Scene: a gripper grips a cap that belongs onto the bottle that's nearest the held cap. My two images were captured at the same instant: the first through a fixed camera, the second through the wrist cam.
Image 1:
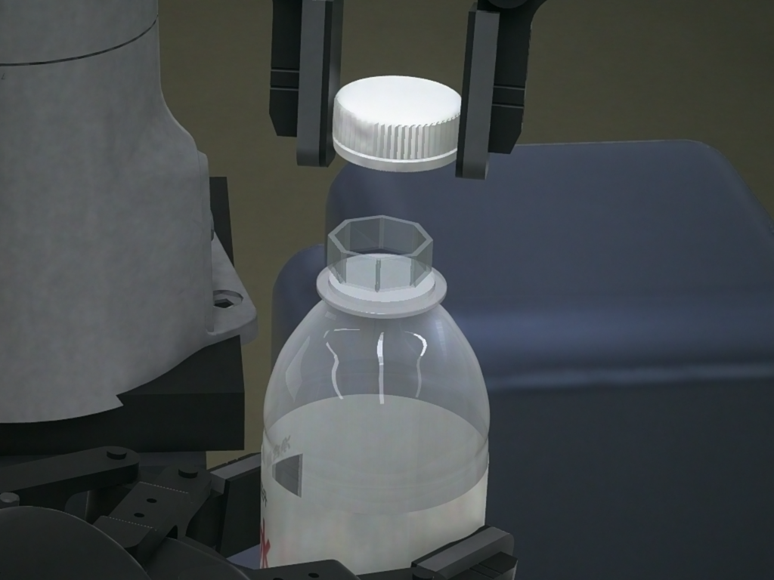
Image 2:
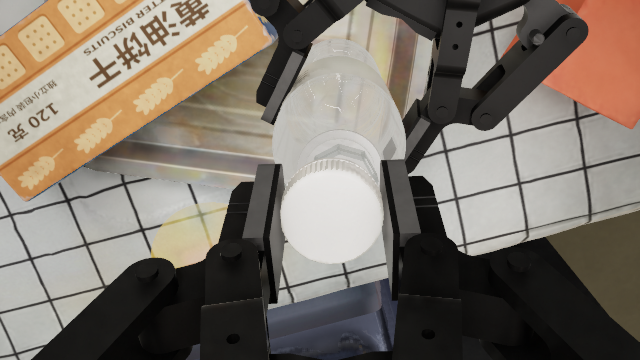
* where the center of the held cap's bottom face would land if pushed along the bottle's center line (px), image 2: [332, 177]
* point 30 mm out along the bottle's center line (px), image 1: [384, 118]

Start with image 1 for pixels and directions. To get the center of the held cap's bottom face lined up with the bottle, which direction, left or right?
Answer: left
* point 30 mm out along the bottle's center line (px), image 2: [344, 218]
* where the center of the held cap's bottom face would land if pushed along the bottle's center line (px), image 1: [393, 243]
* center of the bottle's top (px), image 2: [342, 184]
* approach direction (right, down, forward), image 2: [0.02, -0.32, 0.95]
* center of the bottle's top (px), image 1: [379, 237]

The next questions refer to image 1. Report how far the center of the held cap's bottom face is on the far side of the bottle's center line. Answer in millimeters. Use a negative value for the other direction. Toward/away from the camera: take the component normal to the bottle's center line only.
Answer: -3.0

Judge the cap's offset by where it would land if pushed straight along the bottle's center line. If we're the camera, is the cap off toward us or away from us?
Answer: toward us
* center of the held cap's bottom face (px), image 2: [332, 203]
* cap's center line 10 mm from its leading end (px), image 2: [331, 216]
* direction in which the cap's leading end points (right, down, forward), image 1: [-0.05, 0.89, 0.45]
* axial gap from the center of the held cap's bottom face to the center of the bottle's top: 24.5 mm
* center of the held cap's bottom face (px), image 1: [397, 147]

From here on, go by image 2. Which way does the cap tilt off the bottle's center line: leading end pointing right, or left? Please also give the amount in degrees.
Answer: 0°

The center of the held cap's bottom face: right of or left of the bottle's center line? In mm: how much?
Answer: 3.4 mm left

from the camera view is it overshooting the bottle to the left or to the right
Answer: to the left
